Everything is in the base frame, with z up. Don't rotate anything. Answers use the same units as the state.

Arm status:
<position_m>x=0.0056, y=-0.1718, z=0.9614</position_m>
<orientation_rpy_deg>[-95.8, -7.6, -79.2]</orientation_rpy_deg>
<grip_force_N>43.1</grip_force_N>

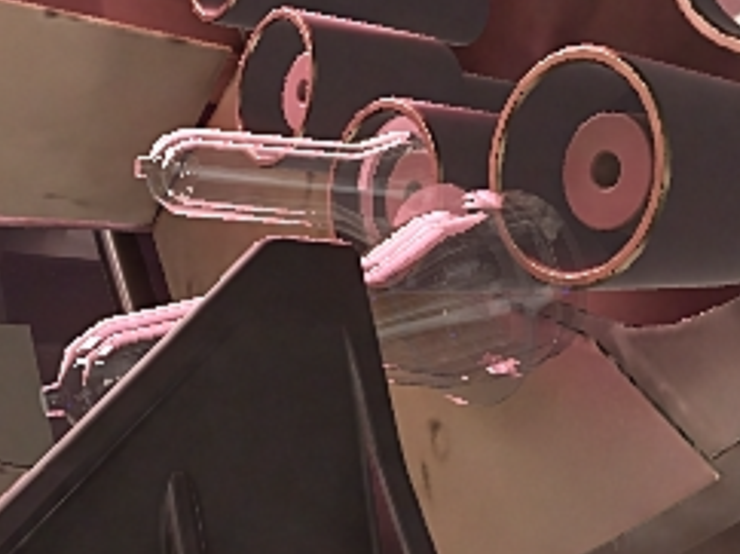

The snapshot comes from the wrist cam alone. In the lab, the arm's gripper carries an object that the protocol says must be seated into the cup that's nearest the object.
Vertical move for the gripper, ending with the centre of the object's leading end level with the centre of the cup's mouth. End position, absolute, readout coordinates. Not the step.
x=0.0056, y=-0.1718, z=0.9487

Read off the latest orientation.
[-95.8, -7.6, -79.2]

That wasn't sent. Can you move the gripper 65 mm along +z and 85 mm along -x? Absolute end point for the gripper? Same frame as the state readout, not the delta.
x=-0.0794, y=-0.1718, z=1.0264
